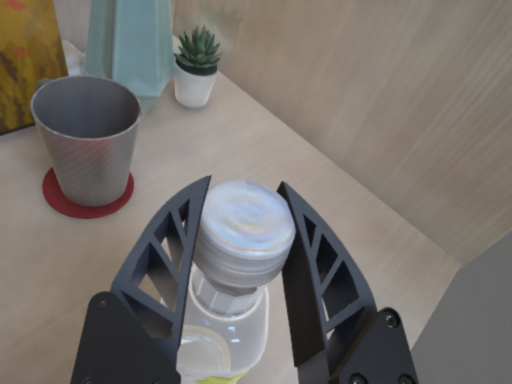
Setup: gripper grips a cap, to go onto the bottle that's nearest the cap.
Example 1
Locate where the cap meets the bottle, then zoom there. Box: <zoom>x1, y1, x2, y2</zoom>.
<zoom>140, 150, 320, 330</zoom>
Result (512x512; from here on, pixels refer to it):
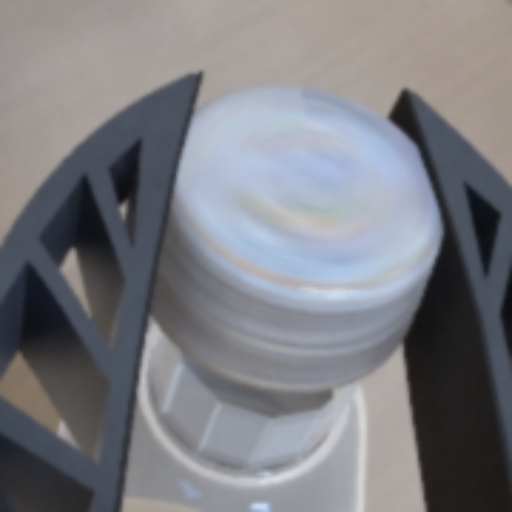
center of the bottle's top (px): (269, 326)
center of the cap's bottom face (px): (276, 272)
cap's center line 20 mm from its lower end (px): (309, 179)
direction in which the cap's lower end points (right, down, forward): [-0.25, 0.71, 0.65]
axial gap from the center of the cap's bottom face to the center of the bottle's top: 24.4 mm
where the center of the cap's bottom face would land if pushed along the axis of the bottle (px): (243, 353)

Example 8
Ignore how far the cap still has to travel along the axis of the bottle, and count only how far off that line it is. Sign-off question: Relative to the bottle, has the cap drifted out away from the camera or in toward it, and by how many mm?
In toward the camera, 6.7 mm

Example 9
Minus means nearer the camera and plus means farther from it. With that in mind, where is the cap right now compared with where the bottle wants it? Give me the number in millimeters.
-6.7 mm

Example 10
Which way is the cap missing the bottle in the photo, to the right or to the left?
It's missing it to the left.

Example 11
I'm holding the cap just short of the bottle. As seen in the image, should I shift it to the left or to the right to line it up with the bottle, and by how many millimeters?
To the right, 2.3 mm

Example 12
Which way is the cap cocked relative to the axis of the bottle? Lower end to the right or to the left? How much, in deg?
right, 2.3°

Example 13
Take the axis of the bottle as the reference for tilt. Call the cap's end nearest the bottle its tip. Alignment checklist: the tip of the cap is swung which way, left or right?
right

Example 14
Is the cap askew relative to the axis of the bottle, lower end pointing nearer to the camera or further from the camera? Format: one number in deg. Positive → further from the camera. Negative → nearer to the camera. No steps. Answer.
-5.4

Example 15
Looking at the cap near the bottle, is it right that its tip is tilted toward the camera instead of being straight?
Yes
